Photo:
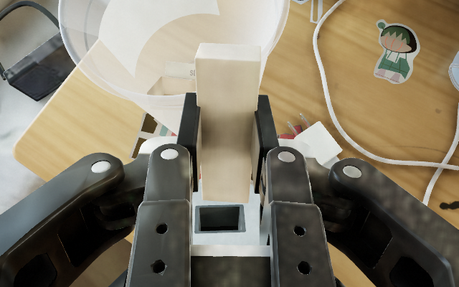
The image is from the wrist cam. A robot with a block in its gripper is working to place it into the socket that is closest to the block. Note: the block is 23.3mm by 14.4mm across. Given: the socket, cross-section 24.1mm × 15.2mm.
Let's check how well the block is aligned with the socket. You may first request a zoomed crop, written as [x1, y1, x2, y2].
[90, 0, 370, 280]
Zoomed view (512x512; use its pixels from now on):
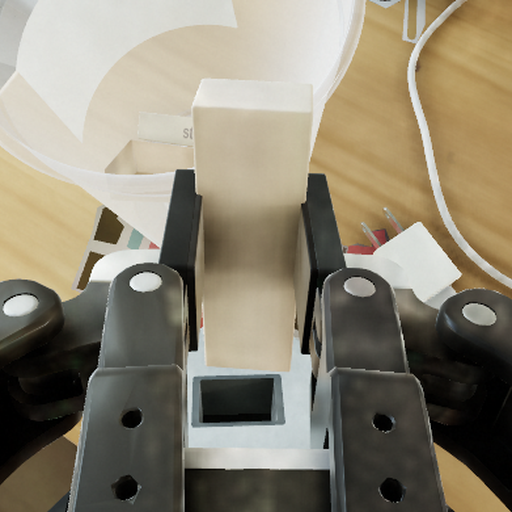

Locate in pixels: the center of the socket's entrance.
(237, 399)

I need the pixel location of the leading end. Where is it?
(249, 350)

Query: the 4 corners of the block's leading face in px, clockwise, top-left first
(212, 329), (291, 334), (290, 373), (205, 367)

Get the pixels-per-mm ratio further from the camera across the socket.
2.8

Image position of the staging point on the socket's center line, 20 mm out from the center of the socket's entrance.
(238, 364)

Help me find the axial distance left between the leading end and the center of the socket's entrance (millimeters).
26.0 mm

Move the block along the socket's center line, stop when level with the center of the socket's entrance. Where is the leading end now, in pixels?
(248, 398)

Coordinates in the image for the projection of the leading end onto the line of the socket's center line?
(238, 352)

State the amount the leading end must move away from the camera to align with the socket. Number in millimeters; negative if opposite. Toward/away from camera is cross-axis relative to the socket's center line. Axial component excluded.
-0.6

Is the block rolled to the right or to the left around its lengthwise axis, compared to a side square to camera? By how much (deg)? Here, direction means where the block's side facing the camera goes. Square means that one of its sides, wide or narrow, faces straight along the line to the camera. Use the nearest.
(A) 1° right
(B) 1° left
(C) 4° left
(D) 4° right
C

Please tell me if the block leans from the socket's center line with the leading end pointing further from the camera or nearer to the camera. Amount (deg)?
Nearer, 7°

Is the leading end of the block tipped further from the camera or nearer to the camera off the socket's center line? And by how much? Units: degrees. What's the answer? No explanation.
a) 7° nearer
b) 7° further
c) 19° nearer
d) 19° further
a

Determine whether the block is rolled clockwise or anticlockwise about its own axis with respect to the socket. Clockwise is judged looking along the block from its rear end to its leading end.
Clockwise

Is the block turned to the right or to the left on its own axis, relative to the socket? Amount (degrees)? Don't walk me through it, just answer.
Left, 7°

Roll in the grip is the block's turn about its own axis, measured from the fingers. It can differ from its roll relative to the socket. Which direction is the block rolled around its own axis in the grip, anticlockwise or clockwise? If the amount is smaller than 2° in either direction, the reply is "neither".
Clockwise

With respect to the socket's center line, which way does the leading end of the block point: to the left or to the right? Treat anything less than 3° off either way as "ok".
ok
